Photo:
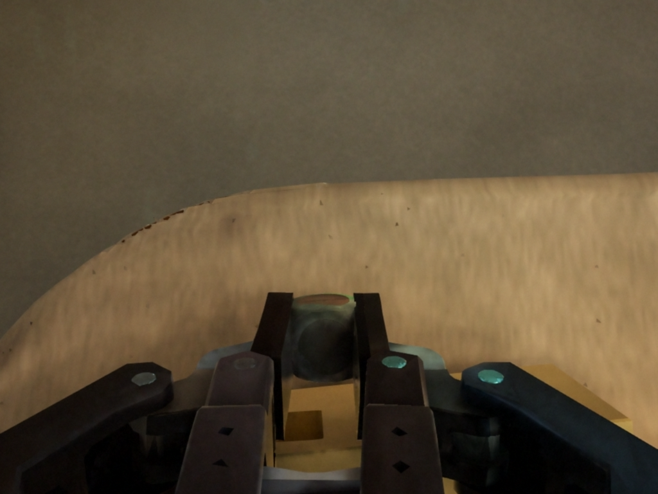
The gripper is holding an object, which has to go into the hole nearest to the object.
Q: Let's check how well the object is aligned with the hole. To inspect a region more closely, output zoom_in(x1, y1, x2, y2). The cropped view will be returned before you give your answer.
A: zoom_in(170, 134, 530, 494)
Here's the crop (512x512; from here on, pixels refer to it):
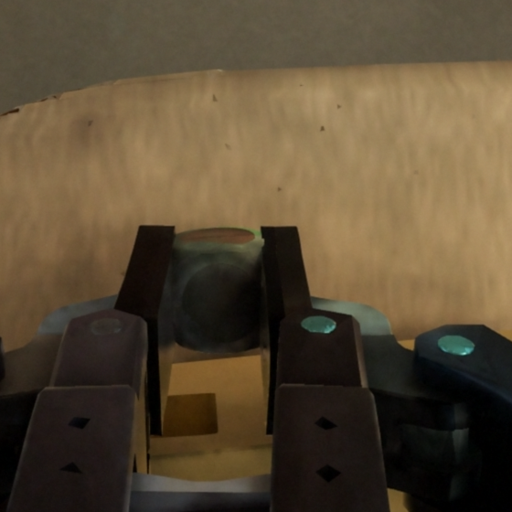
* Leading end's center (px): [224, 337]
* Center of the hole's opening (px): [157, 415]
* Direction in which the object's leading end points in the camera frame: [0.09, 0.98, 0.18]
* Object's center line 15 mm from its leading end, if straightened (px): [216, 256]
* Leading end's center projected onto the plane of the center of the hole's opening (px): [231, 413]

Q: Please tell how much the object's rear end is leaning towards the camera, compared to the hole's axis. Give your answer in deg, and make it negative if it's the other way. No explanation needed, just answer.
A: 5

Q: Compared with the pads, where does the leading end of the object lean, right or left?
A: Right

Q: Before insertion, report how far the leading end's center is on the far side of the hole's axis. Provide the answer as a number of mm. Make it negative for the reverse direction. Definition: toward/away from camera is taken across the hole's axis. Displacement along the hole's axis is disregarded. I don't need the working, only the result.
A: -3.1
